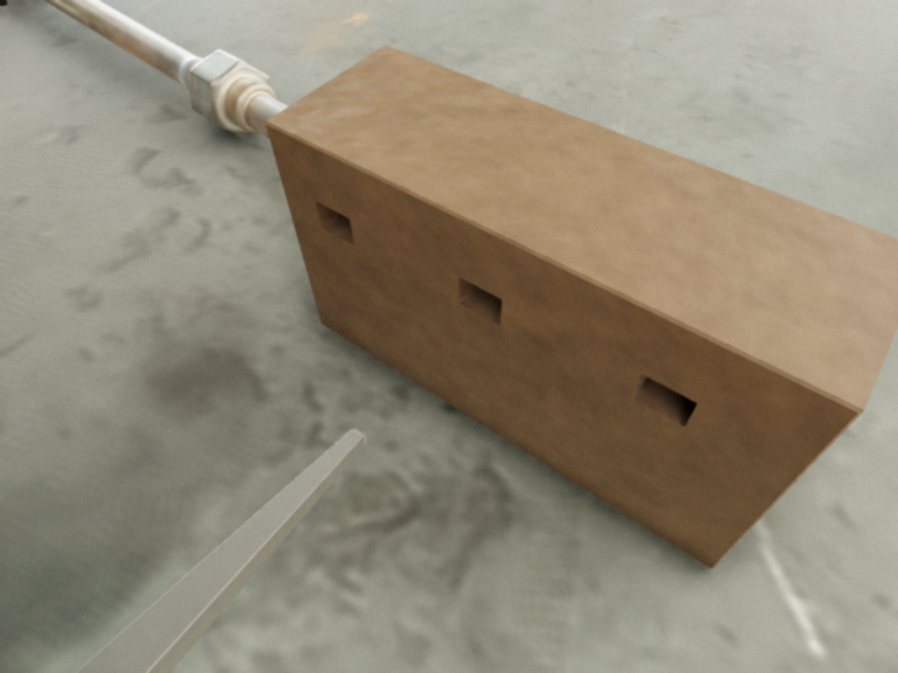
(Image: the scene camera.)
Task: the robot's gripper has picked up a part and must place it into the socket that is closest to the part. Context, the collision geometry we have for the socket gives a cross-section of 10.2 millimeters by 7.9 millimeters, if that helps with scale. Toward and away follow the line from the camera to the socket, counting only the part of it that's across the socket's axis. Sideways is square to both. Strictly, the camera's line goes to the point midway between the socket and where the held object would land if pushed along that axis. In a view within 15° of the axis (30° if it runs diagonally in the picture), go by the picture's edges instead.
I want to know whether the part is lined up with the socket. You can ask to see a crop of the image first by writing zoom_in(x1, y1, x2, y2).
zoom_in(220, 250, 600, 630)
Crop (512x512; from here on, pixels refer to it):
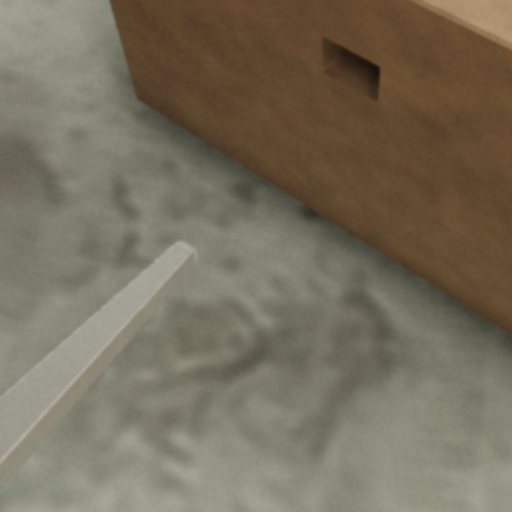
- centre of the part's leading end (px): (189, 249)
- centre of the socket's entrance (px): (350, 69)
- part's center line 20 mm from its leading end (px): (65, 375)
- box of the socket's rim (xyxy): [322, 36, 380, 102]
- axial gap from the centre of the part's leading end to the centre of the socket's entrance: 38 mm
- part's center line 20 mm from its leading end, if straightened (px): (66, 380)
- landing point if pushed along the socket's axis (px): (369, 57)
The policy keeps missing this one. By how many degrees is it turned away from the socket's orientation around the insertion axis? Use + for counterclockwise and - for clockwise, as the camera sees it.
7°
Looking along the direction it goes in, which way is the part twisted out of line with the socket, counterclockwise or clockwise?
It's twisted 7° counterclockwise out of line.
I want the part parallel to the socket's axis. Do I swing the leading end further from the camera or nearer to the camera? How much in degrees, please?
nearer, 5°
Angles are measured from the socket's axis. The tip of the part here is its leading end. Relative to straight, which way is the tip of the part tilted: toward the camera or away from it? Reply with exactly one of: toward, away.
away
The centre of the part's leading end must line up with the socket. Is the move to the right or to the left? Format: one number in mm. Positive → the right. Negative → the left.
-1
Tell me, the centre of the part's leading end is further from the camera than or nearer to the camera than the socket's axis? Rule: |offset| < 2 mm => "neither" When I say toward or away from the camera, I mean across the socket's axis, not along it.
nearer
